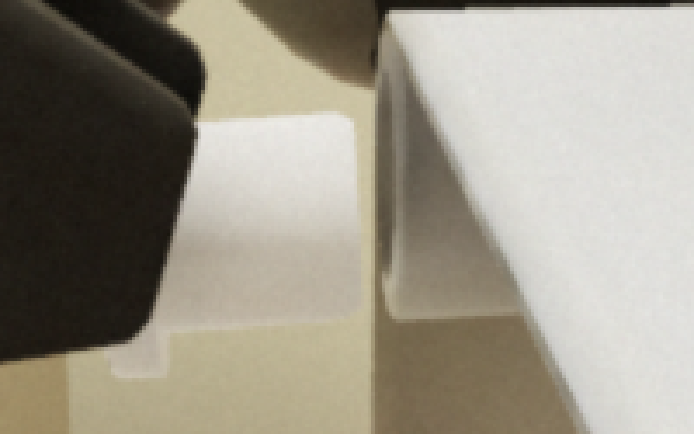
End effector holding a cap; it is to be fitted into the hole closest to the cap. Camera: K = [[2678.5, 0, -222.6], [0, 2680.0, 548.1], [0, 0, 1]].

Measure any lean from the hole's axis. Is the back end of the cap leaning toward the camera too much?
No

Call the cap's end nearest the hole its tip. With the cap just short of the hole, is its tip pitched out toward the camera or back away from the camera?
Out toward the camera

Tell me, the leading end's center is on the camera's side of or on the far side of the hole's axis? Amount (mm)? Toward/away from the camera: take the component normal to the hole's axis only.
Hard to tell from this view: probably between 8.0 mm to the camera's side and 5.0 mm to the far side. I'd look again from closer, or from another side.

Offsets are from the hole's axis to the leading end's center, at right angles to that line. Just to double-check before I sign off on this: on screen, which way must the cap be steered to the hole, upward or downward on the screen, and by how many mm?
Upward, 2.4 mm
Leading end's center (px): x=357, y=215
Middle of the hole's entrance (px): x=387, y=175
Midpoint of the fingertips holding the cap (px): x=183, y=192
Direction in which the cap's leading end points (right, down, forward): [0.98, -0.05, -0.21]
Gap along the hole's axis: 2.2 mm
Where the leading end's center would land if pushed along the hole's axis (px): x=393, y=213
